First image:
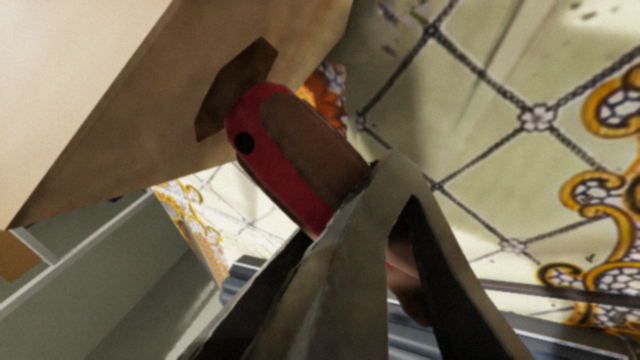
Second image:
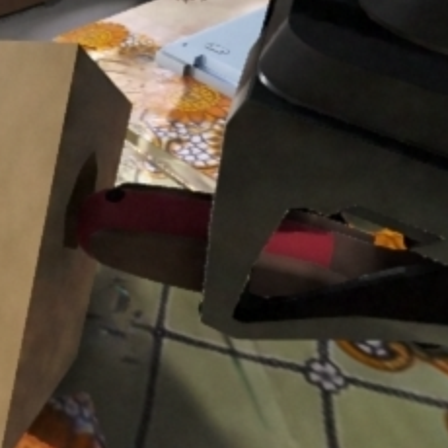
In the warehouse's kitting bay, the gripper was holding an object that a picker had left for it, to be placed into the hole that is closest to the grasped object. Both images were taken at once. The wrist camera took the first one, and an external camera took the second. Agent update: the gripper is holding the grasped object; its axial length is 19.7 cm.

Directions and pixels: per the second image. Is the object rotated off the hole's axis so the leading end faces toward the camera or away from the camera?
Away
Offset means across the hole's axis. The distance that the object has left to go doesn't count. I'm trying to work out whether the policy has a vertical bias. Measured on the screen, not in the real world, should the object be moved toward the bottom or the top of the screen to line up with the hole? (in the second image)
Top
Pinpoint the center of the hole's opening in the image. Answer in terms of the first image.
(236, 92)
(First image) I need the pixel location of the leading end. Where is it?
(245, 101)
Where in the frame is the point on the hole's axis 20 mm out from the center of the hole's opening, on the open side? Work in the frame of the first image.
(291, 140)
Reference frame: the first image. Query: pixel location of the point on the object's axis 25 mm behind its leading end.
(304, 162)
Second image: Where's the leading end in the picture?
(83, 220)
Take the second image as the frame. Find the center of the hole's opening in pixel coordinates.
(81, 204)
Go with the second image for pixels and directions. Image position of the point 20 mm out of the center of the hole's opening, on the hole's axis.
(143, 217)
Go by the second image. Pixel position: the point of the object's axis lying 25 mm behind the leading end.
(162, 236)
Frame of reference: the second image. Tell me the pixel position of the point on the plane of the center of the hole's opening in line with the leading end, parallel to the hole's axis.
(78, 219)
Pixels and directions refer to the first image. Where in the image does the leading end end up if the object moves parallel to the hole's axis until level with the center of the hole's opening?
(240, 96)
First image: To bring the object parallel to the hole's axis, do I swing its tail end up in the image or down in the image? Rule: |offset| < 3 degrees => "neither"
Up
